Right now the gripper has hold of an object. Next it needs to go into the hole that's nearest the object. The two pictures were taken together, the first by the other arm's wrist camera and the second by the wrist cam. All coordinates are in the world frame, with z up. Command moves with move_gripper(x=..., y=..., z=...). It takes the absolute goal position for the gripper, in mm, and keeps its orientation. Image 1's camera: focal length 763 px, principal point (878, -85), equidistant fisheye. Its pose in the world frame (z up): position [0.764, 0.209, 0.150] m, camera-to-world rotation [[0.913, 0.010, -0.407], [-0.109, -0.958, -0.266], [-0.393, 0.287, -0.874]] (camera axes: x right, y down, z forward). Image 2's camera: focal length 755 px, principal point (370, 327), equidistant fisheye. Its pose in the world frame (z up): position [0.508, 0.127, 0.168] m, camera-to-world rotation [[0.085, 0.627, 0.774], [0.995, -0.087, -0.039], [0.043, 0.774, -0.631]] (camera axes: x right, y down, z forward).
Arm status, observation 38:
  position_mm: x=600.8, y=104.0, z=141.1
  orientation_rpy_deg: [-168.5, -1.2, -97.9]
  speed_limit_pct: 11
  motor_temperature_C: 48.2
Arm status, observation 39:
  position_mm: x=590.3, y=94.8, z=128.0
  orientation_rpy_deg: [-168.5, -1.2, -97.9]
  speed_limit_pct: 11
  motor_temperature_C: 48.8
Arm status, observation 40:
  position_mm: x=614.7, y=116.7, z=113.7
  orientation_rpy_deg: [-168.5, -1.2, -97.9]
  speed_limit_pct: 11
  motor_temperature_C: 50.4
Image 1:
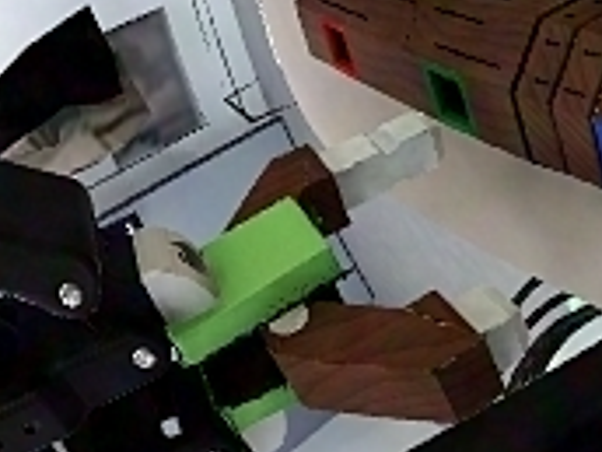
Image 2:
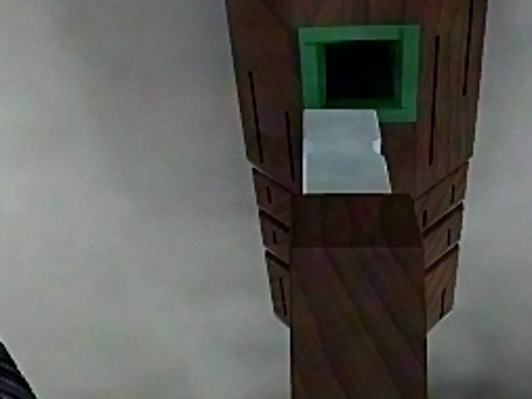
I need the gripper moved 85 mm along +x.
move_gripper(x=699.7, y=116.7, z=113.7)

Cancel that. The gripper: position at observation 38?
x=600.8, y=104.0, z=141.1
